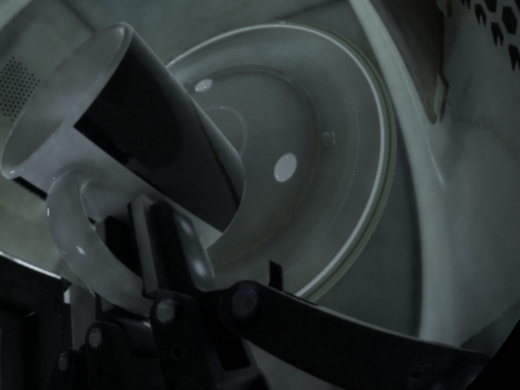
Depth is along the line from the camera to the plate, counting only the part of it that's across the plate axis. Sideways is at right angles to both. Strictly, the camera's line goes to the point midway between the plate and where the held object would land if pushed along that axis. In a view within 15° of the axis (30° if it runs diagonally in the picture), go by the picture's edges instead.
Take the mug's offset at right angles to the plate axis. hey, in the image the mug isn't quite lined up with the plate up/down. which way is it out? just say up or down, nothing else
down
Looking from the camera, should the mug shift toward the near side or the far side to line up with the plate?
Far side
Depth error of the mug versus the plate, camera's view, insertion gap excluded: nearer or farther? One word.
nearer
